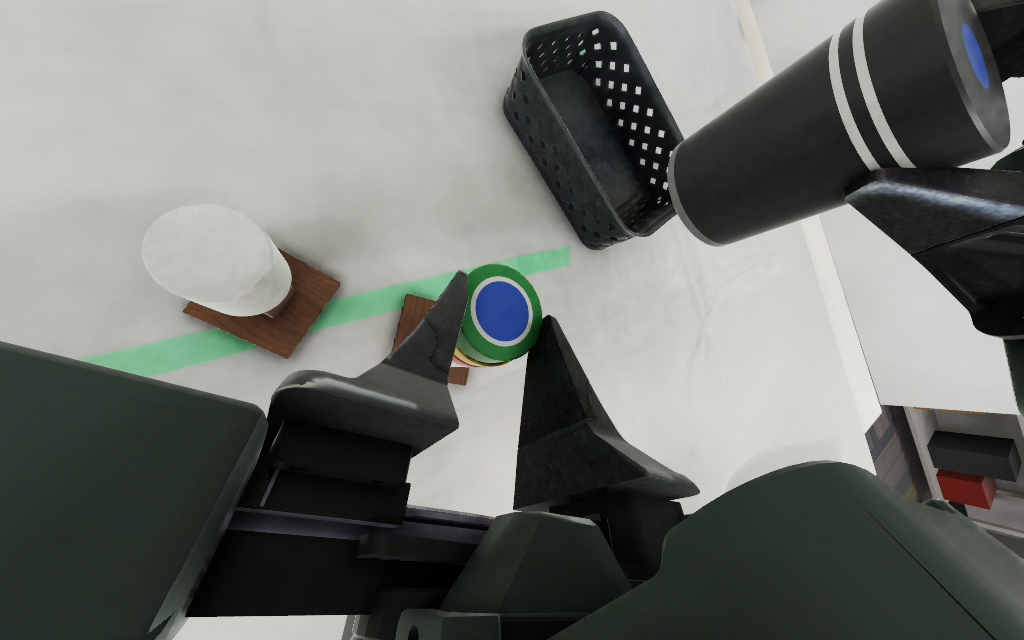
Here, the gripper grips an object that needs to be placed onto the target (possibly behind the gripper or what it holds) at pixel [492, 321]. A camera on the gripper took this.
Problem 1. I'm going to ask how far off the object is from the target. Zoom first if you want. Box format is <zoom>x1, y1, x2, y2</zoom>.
<zoom>380, 220, 580, 420</zoom>
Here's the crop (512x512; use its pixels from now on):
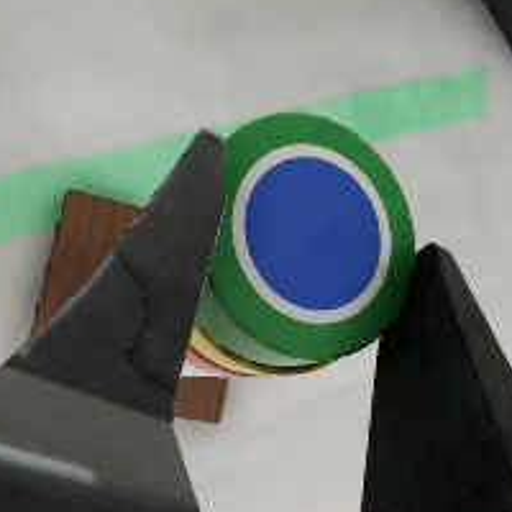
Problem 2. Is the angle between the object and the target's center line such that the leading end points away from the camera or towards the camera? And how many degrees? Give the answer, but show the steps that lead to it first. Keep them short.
If it were straight, the object would be seen about 22° from end-on
It's seen about 30° from end-on
Its back end leans 30 - 22 = 8° away from the camera, so its leading end points towards the camera
So: Towards, 8 deg
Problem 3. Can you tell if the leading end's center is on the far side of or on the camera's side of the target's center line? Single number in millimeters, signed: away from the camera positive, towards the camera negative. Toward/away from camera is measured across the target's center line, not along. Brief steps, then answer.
Leading end at (278, 247), target at (288, 259)
Gap along the axis ≈ 2.9 mm
Pushed straight on, it lands at (272, 250)
Its miss has a component of 11.5 px towards the camera
Scale that way ≈ 5.28 px/mm
Offset = 11.5 / 5.28 = 2.2 mm
So: -2.2
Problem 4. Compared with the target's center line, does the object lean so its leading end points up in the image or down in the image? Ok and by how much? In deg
Down, 1 deg
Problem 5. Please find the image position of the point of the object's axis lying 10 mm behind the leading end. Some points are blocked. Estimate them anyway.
(306, 236)
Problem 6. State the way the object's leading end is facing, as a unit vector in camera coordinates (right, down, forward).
[-0.52, 0.18, 0.84]
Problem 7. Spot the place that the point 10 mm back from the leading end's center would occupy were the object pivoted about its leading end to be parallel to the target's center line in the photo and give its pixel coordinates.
(300, 239)
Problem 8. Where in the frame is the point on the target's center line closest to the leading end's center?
(294, 257)
